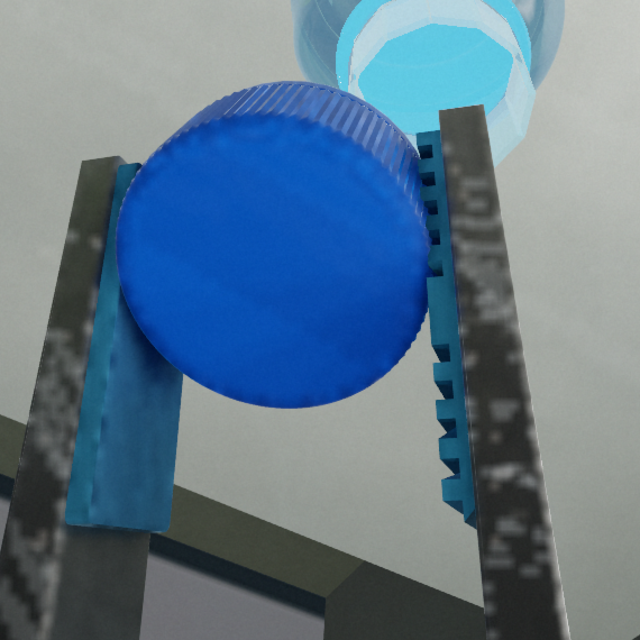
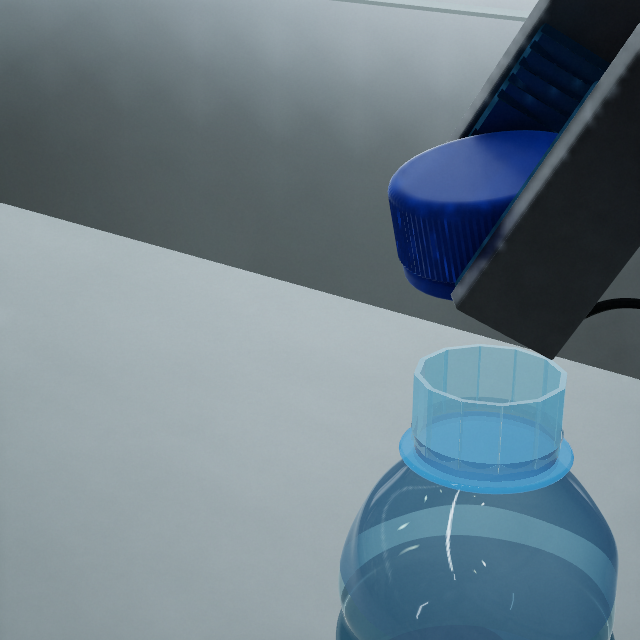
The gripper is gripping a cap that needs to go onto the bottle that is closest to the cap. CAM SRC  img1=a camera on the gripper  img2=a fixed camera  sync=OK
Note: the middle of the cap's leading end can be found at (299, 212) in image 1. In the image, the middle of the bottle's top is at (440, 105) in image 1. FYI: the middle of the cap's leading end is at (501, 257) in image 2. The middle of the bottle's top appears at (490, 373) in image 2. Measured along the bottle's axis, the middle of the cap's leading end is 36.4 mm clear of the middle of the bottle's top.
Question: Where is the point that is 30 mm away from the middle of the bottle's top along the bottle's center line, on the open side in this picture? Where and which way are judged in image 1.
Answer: (455, 190)
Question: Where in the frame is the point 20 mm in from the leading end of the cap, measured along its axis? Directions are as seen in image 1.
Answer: (266, 274)
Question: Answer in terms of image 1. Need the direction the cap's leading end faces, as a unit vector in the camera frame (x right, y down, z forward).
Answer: [0.16, -0.31, 0.94]
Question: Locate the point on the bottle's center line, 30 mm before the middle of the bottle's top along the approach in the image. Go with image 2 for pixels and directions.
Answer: (498, 251)
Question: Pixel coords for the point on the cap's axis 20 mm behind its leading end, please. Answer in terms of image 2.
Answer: (487, 167)
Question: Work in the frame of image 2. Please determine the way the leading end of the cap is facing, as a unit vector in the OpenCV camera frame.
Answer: [0.20, 0.88, 0.44]
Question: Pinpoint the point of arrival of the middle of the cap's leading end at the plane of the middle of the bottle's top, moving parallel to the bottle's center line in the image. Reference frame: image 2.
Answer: (491, 416)
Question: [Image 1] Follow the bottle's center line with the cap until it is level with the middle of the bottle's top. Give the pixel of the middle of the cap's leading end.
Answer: (315, 105)
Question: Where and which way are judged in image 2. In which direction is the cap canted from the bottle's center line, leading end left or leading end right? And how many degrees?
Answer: right, 11.0°
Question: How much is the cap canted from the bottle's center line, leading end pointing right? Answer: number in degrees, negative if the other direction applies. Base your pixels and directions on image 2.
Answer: 11.0
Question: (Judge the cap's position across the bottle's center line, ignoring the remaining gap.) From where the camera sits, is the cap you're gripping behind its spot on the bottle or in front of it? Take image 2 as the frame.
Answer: In front
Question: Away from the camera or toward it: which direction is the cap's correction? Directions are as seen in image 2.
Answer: Away from the camera.
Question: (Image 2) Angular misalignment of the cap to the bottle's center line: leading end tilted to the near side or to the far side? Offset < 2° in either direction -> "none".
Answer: far side
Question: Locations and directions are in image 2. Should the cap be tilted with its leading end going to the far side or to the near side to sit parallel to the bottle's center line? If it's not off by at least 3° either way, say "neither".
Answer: near side
